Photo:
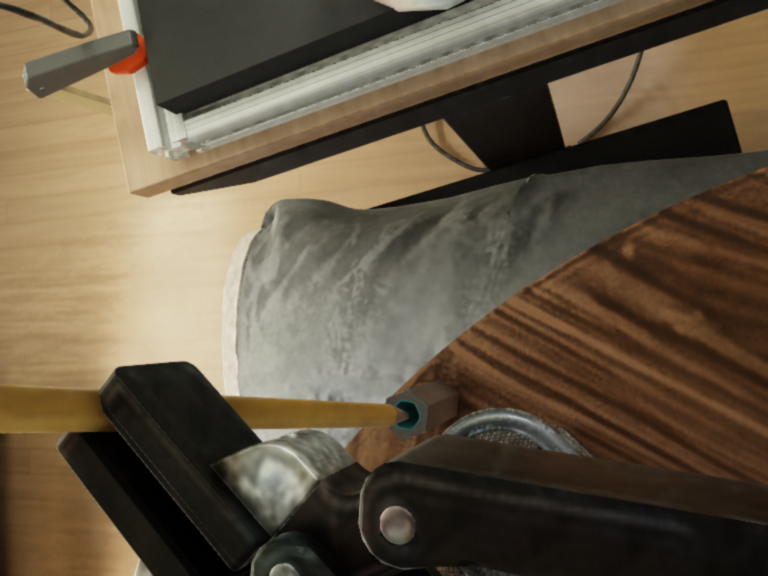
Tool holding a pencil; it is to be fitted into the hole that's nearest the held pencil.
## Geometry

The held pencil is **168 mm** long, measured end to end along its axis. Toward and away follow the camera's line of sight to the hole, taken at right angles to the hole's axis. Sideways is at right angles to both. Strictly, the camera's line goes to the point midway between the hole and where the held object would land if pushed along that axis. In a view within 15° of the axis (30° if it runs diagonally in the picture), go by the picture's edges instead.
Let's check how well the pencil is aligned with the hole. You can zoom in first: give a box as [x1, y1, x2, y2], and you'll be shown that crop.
[350, 360, 450, 460]
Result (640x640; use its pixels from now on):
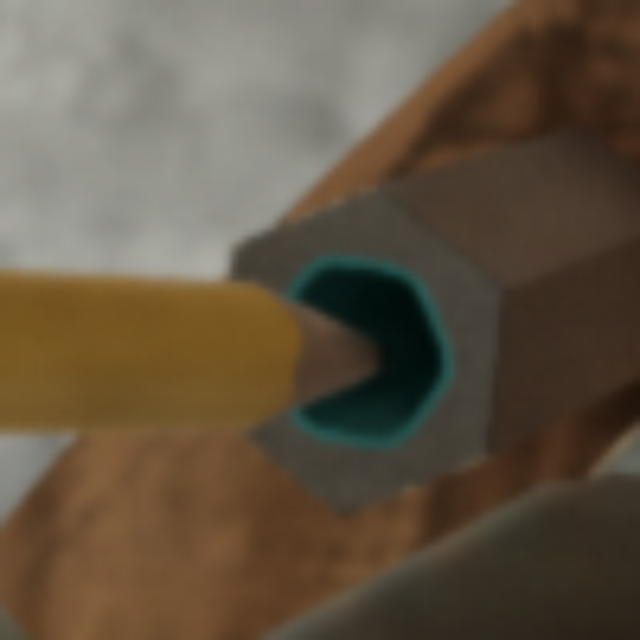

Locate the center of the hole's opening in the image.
[357, 351]

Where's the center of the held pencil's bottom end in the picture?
[385, 357]

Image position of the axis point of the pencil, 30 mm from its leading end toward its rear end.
[114, 352]

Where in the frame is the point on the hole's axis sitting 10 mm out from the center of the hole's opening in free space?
[299, 375]

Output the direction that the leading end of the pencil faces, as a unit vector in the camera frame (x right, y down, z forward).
[0.45, 0.17, 0.88]

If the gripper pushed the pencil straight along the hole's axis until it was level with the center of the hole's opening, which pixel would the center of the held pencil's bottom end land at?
[403, 349]

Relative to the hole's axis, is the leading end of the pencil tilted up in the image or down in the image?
down

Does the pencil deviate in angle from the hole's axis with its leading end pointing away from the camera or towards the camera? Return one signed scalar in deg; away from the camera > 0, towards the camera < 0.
-4

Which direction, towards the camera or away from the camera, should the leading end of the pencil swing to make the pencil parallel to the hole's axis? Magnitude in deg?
away, 4°

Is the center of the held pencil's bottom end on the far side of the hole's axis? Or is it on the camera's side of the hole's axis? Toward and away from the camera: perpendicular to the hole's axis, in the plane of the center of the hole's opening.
camera's side
